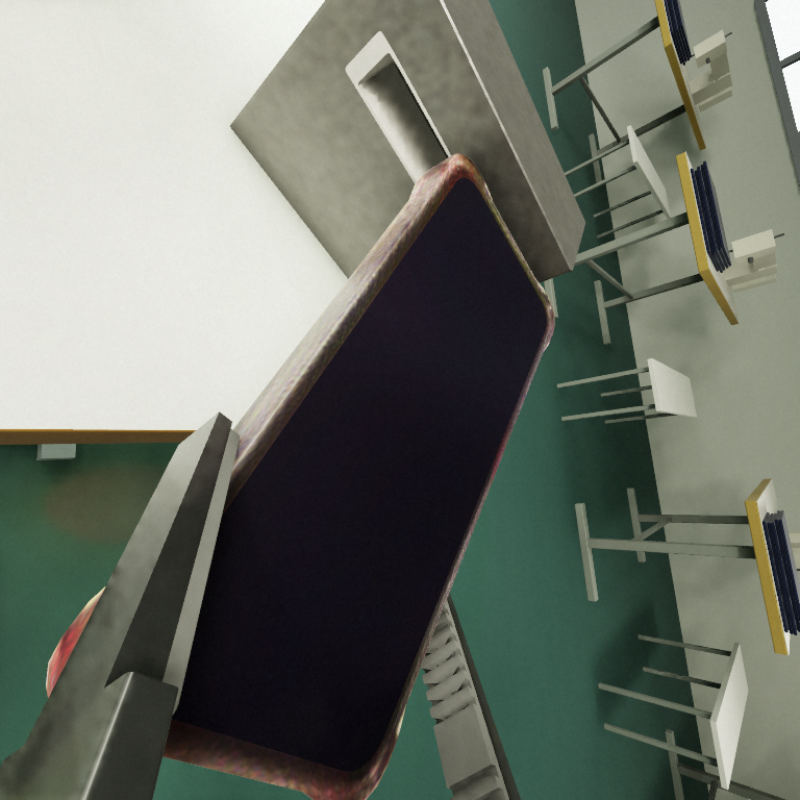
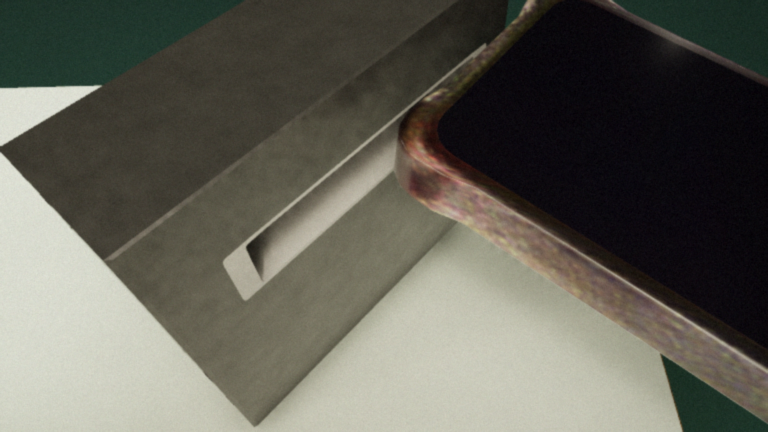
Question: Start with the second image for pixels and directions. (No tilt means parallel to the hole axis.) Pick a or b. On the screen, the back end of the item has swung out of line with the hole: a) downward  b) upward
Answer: a
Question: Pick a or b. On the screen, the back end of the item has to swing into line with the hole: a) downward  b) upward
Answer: b
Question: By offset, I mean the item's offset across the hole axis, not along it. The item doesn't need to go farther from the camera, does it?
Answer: No, it doesn't.
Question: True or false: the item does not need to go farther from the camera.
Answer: True
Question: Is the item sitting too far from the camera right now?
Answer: Yes
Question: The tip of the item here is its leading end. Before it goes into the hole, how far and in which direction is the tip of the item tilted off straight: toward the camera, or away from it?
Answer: 8° toward the camera
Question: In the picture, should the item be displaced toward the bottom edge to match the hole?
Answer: Yes
